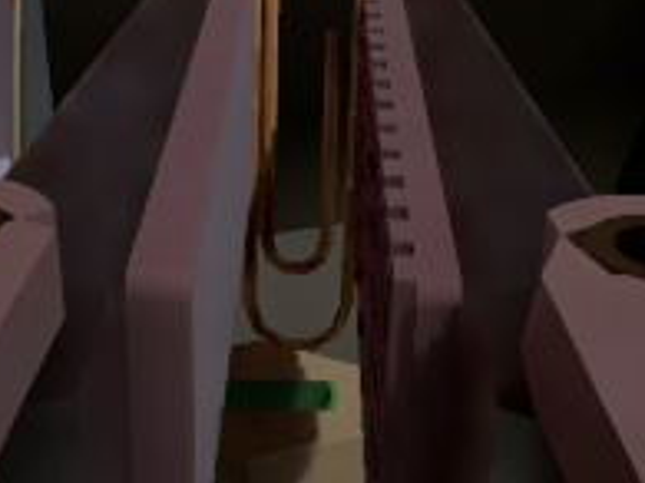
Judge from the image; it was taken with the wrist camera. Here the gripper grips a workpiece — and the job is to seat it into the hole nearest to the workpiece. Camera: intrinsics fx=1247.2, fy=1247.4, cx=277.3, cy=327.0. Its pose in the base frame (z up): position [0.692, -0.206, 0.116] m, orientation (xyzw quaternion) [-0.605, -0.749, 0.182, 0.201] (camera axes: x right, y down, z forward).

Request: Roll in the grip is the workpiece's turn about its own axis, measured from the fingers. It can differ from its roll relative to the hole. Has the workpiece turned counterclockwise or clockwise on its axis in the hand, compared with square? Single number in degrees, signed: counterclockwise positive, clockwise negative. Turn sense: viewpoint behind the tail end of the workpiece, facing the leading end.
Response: 0
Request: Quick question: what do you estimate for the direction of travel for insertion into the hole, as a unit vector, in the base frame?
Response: [0.55, 0.16, -0.82]
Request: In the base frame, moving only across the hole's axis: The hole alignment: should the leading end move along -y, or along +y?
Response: -y
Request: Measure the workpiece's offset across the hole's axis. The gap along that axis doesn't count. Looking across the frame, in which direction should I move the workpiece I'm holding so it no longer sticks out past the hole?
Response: To the left.
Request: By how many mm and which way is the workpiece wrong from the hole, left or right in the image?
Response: 4 mm right
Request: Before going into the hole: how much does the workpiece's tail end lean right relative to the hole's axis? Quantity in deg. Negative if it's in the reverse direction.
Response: 1
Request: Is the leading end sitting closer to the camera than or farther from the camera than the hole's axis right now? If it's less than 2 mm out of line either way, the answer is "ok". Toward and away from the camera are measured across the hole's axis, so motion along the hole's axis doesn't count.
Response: closer
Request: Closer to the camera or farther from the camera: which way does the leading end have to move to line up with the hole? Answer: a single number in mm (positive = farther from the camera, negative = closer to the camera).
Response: 3
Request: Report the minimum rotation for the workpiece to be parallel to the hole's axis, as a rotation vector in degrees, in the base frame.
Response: [1, 0, 0]
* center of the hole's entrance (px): (254, 393)
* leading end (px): (296, 350)
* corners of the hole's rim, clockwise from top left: (180, 378), (331, 381), (332, 409), (174, 406)
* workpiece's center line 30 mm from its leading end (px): (306, 36)
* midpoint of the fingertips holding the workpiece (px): (304, 93)
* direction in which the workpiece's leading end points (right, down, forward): [-0.02, 0.91, 0.41]
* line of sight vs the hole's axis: 63°
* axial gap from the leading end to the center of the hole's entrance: 6 mm
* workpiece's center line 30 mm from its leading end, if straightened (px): (301, 36)
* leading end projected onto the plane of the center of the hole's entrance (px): (295, 408)
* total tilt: 1°
